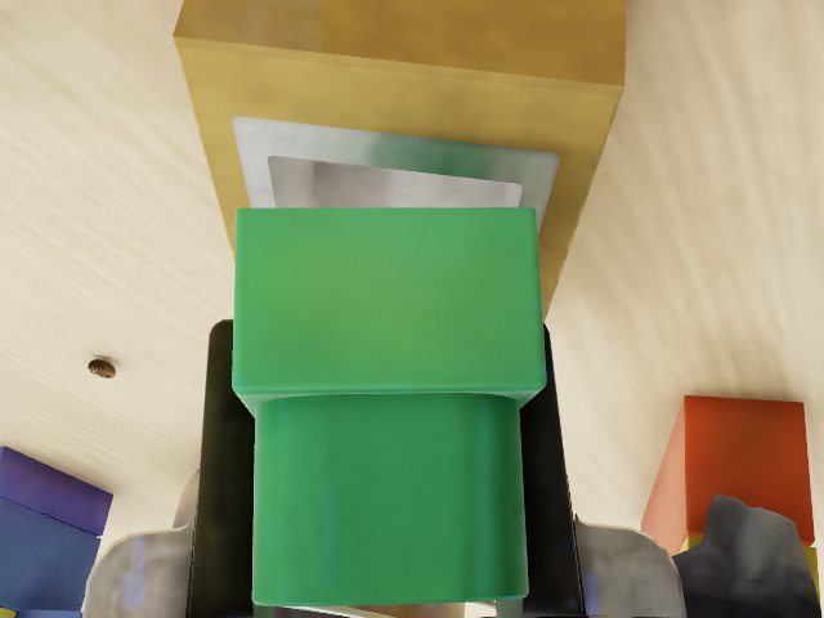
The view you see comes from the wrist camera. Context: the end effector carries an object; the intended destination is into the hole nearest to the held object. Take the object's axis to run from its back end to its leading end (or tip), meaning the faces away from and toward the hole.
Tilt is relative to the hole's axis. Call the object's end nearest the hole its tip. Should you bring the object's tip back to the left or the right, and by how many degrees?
The right, 9.2°
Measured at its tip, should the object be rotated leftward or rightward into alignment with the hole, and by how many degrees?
Rightward, 9.2°
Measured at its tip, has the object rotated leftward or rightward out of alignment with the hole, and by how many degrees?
Leftward, 9.2°
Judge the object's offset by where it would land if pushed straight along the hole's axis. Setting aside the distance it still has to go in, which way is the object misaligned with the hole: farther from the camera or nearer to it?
Nearer
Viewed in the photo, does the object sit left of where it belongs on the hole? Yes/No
Yes
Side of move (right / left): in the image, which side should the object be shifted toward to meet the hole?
Right
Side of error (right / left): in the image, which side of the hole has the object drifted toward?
Left
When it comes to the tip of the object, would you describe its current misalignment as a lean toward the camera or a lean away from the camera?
Toward
